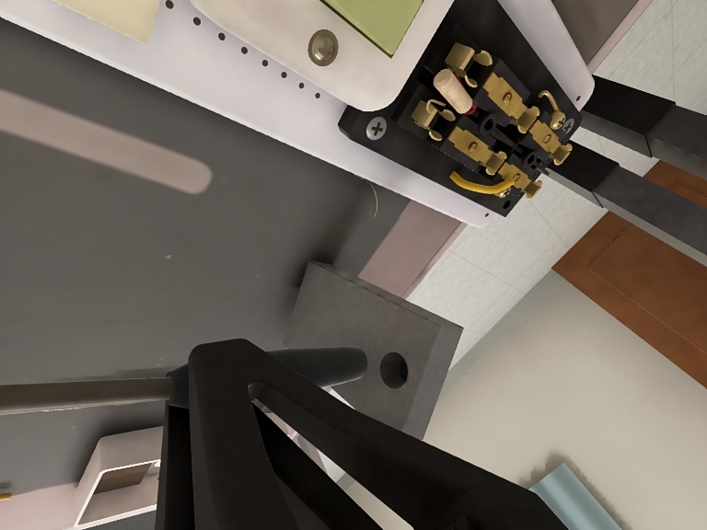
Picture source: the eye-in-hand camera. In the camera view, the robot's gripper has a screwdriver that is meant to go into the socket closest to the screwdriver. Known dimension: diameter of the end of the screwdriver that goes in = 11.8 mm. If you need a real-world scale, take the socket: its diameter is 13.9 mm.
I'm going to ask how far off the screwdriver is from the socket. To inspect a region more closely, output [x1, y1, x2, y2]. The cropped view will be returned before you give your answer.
[260, 290, 430, 460]
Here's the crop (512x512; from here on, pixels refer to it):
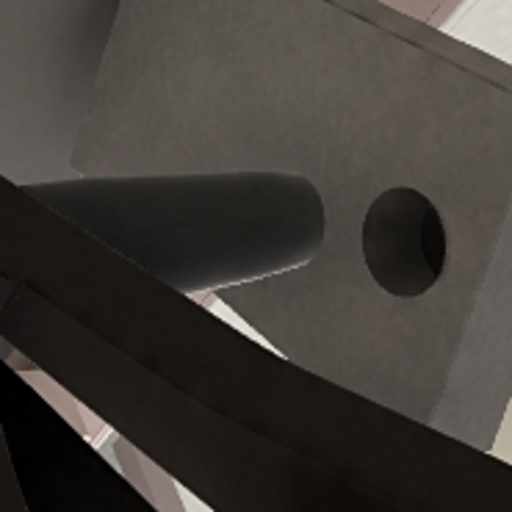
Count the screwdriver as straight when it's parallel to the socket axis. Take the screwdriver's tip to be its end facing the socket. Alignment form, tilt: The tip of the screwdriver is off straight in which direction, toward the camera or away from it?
The tip is off straight by 3° away from the camera.
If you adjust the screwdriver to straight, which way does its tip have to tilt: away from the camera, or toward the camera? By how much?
Toward the camera, 3 degrees
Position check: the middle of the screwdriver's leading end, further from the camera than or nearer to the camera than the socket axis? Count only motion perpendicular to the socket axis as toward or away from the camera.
nearer
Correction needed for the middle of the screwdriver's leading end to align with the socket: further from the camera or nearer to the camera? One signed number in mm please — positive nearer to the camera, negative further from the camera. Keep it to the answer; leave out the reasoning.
-2
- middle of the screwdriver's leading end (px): [300, 217]
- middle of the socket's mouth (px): [402, 241]
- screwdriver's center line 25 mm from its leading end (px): [137, 236]
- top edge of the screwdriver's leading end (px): [296, 175]
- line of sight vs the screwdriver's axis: 41°
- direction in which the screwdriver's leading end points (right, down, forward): [0.66, 0.12, 0.74]
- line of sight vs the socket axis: 39°
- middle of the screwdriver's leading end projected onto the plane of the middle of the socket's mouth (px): [411, 214]
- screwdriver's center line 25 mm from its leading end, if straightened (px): [127, 222]
